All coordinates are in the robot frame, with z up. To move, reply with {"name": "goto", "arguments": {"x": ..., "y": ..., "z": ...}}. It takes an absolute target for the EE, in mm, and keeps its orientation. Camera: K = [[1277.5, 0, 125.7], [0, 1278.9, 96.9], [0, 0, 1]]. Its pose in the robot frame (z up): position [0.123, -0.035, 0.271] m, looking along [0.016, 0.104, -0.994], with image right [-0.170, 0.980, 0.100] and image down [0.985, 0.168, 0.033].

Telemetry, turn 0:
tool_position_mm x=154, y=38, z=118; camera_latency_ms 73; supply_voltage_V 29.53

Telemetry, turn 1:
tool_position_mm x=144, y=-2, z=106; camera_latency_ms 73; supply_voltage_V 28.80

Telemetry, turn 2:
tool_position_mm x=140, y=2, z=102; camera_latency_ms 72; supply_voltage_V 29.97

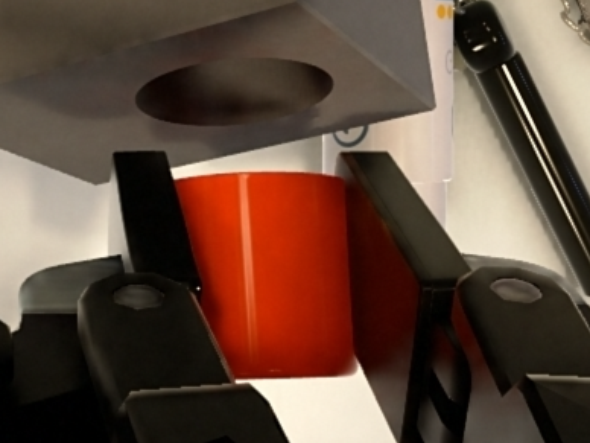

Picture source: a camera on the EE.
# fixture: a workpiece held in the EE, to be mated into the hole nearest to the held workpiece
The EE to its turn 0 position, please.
{"name": "goto", "arguments": {"x": 154, "y": 38, "z": 118}}
